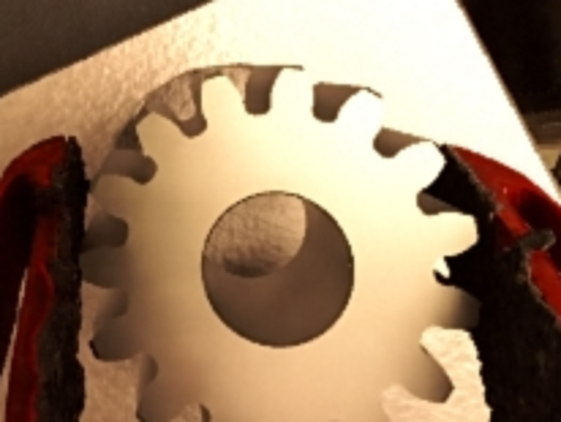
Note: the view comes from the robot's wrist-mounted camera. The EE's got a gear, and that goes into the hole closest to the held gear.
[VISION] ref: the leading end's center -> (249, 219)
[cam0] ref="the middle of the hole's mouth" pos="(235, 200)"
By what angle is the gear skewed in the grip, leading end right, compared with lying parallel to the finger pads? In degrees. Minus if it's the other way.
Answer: 0
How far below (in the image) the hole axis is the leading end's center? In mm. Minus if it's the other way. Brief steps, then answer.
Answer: Leading end at (249, 219), hole at (235, 200)
Gap along the axis ≈ 21.9 mm
Pushed straight in, it lands at (236, 200)
Its miss has a component of 0.1 px down in the image
Scale that way ≈ 6.24 px/mm
Offset = 0.1 / 6.24 = 0.0 mm
=> 0.0
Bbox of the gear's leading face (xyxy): [94, 64, 404, 378]
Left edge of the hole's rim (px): (97, 199)
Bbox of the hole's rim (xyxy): [99, 64, 375, 345]
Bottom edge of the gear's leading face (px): (251, 380)
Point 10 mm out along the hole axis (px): (239, 208)
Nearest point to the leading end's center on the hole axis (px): (247, 219)
